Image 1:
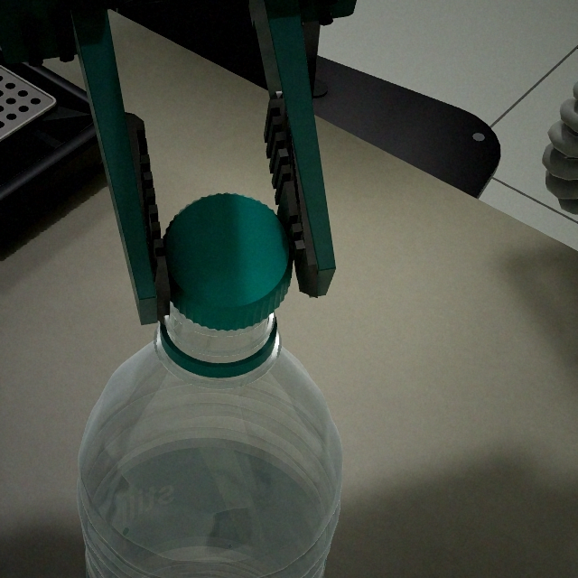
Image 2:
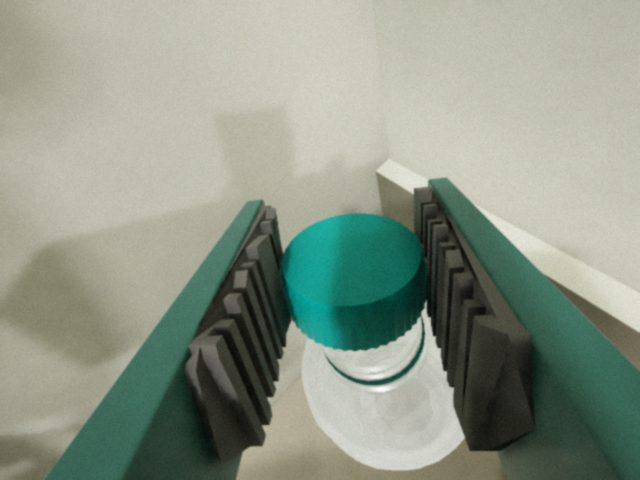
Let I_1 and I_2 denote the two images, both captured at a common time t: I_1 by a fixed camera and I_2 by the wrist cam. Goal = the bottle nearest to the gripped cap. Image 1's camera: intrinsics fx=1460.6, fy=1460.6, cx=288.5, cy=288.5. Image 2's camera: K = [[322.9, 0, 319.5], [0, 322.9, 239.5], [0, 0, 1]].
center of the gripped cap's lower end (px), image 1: x=226, y=269
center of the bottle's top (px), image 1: x=220, y=292
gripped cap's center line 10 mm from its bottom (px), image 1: x=227, y=253
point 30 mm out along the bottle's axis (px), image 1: x=225, y=205
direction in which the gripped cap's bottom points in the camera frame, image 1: [-0.06, 0.38, 0.92]
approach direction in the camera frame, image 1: [-0.07, 0.69, 0.72]
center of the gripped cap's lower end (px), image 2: x=354, y=290
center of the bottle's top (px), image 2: x=364, y=316
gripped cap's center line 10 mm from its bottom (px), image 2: x=350, y=259
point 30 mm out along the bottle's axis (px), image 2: x=341, y=265
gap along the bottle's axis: 11 mm
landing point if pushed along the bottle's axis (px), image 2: x=361, y=306
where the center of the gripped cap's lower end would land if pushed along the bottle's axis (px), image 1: x=224, y=300
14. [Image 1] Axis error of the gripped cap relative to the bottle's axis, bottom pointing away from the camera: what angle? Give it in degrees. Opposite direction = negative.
21
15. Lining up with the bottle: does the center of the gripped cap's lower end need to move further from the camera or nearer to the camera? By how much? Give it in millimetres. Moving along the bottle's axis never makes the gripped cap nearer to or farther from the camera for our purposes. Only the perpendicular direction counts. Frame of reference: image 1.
further, 3 mm
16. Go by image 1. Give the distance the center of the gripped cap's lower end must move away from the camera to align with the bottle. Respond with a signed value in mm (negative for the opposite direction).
3
